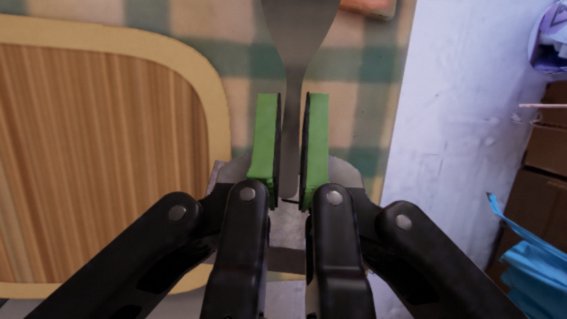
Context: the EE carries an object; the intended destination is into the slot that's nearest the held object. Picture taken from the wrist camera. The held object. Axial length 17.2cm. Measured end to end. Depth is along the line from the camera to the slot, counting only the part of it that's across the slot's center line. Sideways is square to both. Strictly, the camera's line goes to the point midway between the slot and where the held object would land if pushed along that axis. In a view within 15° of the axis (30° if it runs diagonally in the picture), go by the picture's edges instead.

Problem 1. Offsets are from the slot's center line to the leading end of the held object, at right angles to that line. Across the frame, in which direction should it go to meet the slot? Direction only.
right
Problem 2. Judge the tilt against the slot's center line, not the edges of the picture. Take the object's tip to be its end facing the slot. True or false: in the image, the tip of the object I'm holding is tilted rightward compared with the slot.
True
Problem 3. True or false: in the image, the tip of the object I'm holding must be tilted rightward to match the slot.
False
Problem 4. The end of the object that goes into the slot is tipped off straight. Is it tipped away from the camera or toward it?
away
